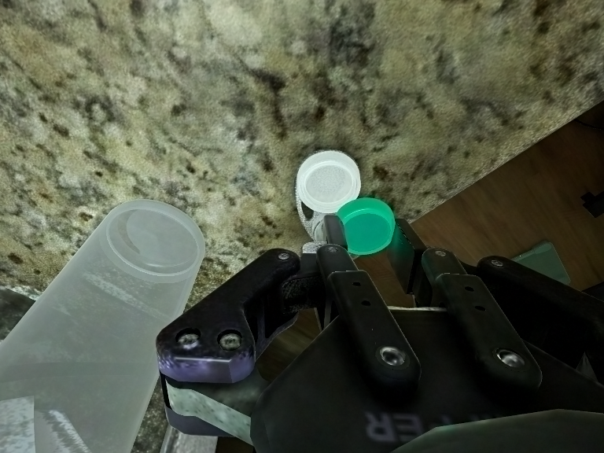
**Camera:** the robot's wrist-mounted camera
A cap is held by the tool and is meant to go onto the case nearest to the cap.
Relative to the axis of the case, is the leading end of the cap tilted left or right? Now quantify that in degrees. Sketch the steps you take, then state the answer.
Leading end at (363, 222)
10 mm back along its center line: (366, 235)
If it were straight, that would be at (365, 235)
The difference has a component of 0.1 px right
At about 2.07 px/mm, that's 0.1 / 2.07 = 0.0 mm
Its rear end leans asin(0.0 / 10) = 0° that way
Final answer: 0°

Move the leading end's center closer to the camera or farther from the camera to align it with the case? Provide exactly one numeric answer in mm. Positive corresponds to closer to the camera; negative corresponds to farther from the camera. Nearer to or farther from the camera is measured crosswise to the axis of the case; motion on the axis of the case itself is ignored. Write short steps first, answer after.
Leading end at (363, 222), case at (337, 234)
Gap along the axis ≈ 4.6 mm
Pushed straight on, it lands at (361, 217)
Its miss has a component of 12.8 px closer to the camera
Scale that way ≈ 1.45 px/mm
Offset = 12.8 / 1.45 = 8.8 mm
Final answer: -8.8
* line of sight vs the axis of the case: 40°
